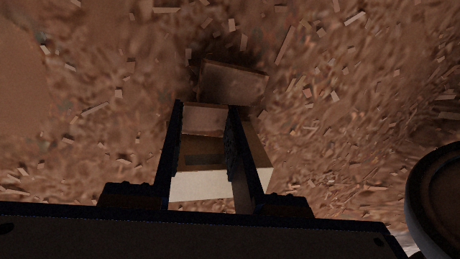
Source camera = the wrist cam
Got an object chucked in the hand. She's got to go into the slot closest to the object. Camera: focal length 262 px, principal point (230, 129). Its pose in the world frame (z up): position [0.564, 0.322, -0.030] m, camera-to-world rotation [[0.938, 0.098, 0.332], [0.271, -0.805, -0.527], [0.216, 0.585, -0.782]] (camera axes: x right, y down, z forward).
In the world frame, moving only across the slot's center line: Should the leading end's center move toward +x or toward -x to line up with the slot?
+x
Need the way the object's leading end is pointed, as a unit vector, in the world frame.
[0.11, -0.98, 0.15]
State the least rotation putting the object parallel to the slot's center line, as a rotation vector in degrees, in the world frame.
[8, 1, 1]
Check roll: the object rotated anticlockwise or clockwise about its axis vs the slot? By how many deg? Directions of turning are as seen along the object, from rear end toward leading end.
8 deg clockwise
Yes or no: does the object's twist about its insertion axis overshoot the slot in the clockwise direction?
Yes
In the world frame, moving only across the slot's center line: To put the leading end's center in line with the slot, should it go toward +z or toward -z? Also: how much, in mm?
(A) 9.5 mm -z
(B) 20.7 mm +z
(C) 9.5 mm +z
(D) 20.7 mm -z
C
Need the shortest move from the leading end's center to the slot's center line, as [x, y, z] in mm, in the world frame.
[6.0, 0.8, 9.5]
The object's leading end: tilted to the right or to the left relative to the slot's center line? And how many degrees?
1 deg right
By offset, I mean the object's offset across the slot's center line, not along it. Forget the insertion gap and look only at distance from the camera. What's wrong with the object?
Too far from the camera.
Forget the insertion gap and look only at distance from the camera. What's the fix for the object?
Move it toward the camera.
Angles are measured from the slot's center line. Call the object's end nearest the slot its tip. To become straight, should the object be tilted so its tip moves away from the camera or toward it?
It should be tilted so its tip moves away from the camera.
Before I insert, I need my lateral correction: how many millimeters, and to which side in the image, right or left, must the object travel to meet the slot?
7.9 mm, right
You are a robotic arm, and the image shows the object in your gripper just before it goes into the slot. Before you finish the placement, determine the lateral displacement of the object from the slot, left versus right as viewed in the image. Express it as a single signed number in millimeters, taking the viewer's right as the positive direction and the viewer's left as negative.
-7.9 mm
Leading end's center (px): (201, 133)
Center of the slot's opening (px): (208, 159)
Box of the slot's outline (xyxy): [184, 153, 233, 165]
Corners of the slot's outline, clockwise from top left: (184, 154), (230, 153), (233, 163), (185, 165)
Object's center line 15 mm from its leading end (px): (203, 115)
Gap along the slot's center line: 17.9 mm
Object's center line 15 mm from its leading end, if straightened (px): (203, 117)
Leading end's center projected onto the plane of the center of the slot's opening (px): (199, 151)
